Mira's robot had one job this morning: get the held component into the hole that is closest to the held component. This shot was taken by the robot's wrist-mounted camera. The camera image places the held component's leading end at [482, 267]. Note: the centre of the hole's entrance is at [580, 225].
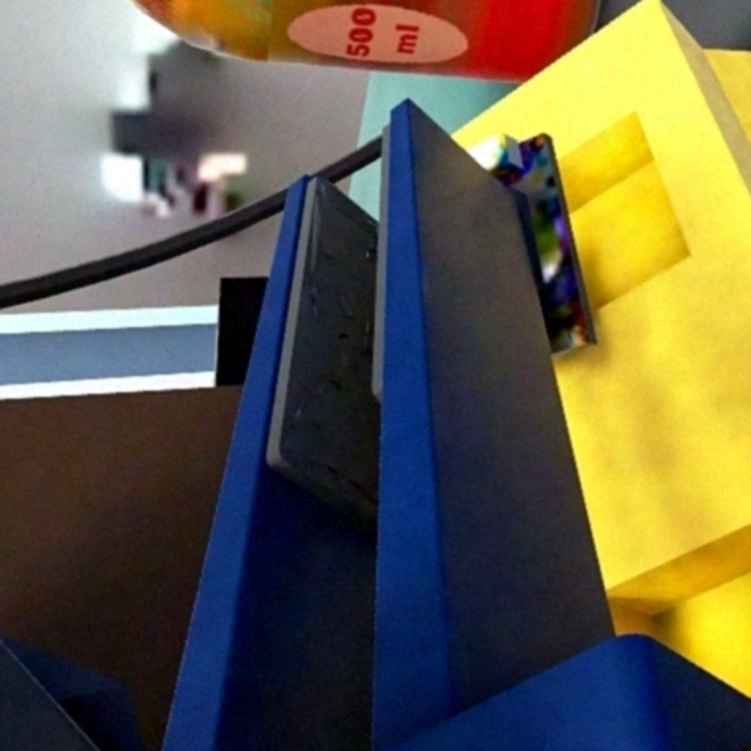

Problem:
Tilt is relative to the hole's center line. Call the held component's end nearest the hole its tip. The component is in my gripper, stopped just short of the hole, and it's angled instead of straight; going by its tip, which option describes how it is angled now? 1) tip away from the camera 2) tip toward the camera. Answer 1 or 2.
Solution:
1
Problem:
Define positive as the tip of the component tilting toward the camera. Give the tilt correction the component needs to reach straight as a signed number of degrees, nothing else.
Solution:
17
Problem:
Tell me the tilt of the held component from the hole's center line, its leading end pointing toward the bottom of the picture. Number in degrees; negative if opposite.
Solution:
-8
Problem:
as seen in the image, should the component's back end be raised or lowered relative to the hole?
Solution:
it should be raised.
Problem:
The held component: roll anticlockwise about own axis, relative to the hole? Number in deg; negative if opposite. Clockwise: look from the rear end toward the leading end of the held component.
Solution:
-11
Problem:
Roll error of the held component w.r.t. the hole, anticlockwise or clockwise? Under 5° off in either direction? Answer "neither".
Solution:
Clockwise
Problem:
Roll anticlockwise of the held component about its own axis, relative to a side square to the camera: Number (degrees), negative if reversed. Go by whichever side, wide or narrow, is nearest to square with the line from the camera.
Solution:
32
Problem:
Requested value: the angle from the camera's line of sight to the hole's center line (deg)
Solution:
46°
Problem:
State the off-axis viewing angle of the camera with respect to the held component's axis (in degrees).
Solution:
34°
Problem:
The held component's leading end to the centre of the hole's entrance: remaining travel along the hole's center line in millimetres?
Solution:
17.7 mm
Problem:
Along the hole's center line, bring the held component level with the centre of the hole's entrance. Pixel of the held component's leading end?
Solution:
[541, 306]
